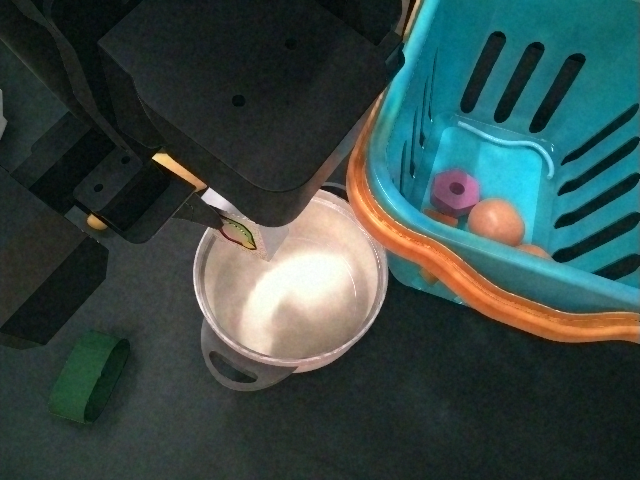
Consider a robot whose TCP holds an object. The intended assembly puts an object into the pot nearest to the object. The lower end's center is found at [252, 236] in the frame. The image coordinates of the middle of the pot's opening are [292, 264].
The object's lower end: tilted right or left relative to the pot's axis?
Right

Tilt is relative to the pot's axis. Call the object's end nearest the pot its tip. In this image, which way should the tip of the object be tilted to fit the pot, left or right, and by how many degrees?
Left, 7 degrees

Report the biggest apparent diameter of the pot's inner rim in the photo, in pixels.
190

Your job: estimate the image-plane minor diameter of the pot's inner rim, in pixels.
172

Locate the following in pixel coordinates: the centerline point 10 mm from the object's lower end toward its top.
[249, 226]

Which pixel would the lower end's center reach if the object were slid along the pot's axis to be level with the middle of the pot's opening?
[254, 248]

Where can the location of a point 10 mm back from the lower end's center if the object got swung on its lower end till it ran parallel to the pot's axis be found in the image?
[251, 227]

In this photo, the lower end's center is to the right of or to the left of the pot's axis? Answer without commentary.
Left

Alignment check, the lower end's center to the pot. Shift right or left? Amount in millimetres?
21.4 mm right

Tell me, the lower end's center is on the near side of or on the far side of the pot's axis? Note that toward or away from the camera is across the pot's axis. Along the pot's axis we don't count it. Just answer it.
Far side

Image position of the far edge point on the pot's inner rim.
[284, 187]

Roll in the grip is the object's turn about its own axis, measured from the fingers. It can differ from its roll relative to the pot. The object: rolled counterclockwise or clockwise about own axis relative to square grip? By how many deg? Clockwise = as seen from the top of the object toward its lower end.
9° counterclockwise

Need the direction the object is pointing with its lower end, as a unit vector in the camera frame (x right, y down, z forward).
[0.08, 0.55, 0.83]

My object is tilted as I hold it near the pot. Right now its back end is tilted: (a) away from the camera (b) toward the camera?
a

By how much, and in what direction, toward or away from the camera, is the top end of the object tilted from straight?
6° away from the camera

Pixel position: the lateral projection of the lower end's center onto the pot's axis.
[292, 252]

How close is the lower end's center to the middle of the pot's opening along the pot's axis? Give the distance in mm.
15.1 mm

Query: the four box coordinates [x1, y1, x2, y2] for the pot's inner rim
[195, 187, 385, 359]
